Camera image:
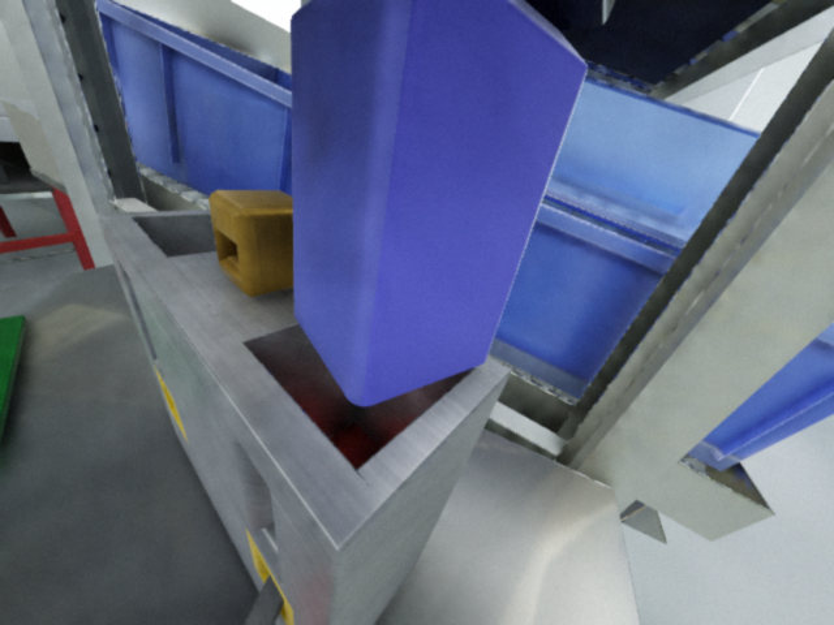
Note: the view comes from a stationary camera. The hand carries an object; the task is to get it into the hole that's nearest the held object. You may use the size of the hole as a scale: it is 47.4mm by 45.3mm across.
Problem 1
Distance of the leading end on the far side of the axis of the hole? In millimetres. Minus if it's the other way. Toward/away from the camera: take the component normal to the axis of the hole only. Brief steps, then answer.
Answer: Leading end at (388,336), hole at (365,356)
Gap along the axis ≈ 3.7 mm
Pushed straight in, it lands at (386,346)
Its miss has a component of 12.7 px away from the camera
Scale that way ≈ 2.19 px/mm
Offset = 12.7 / 2.19 = 5.8 mm
So: 5.8
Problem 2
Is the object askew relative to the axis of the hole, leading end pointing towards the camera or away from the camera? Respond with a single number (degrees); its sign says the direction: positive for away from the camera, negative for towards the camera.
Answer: -5
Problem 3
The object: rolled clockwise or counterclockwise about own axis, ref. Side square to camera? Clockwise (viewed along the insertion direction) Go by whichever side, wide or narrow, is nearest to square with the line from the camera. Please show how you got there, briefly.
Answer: Across its leading end, its midline runs from (316,352) to (441,324)
Square to the camera, that would run from (315,325) to (458,346)
So it's rolled about 36° counterclockwise
So: Counterclockwise
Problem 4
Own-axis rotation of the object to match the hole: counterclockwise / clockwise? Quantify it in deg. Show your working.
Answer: Across its leading end, its midline runs from (316,352) to (441,324)
Matched to the hole, that would run from (326,363) to (430,317)
So it's rolled about 14° clockwise
So: Counterclockwise, 14°
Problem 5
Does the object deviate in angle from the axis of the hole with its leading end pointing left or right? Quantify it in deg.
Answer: Right, 1°
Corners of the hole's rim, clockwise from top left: (242,341), (369,298), (474,368), (356,469)
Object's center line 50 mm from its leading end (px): (418,146)
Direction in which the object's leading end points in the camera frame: [-0.18, 0.88, 0.44]
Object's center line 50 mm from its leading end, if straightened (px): (422,147)
